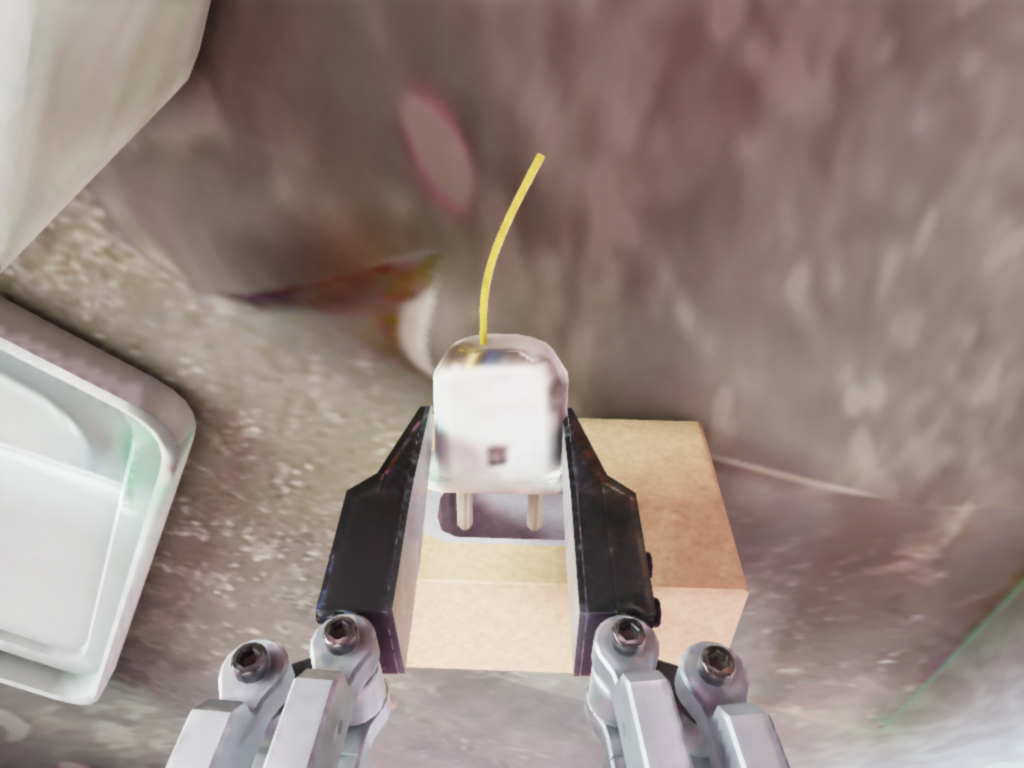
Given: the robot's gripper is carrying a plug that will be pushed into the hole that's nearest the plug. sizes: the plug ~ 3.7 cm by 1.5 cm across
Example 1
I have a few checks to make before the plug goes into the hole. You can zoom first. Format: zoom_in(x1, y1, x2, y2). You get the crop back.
zoom_in(230, 150, 820, 740)
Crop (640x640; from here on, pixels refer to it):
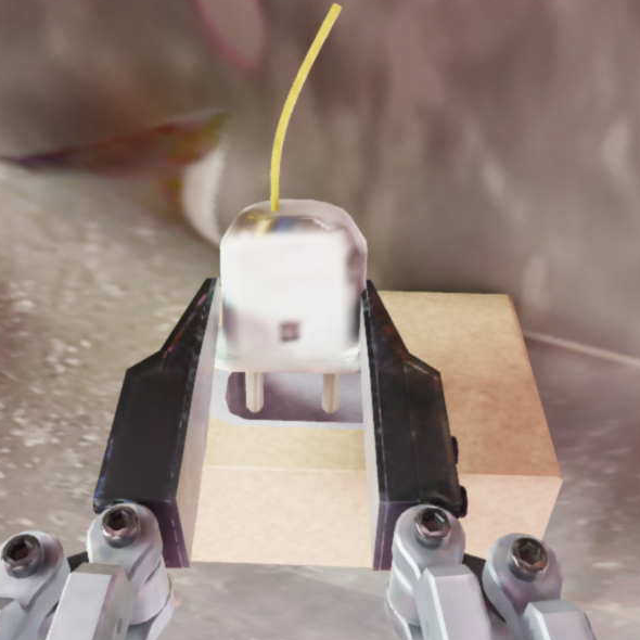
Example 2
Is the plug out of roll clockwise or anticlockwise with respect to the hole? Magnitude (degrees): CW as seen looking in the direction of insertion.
1° anticlockwise
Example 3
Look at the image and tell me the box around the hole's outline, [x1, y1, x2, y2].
[225, 360, 396, 423]
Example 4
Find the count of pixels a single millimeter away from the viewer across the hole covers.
3.1
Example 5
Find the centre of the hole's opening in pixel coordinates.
(311, 390)
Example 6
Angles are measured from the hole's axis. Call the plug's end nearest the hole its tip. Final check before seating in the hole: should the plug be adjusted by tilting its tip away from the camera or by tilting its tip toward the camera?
It should be adjusted by tilting its tip 8° away from the camera.
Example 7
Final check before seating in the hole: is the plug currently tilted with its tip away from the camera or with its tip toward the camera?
It is tilted with its tip 8° toward the camera.
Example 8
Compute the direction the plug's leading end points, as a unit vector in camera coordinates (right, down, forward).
[-0.02, 0.87, 0.49]
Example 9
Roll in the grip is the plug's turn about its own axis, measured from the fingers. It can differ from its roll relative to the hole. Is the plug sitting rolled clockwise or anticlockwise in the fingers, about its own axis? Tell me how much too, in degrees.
0°
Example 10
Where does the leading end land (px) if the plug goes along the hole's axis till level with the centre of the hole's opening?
(292, 414)
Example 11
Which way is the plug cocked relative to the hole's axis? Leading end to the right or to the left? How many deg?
0°
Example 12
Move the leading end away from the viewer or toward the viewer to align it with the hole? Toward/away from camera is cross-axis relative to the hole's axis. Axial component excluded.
away
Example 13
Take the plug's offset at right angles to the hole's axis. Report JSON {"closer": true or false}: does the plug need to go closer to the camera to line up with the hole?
{"closer": false}
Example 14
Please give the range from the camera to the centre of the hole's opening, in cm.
18.6 cm
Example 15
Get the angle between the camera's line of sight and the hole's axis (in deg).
42
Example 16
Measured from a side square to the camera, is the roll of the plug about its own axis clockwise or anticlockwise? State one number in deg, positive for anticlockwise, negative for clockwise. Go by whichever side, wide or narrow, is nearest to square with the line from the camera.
-1
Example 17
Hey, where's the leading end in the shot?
(292, 410)
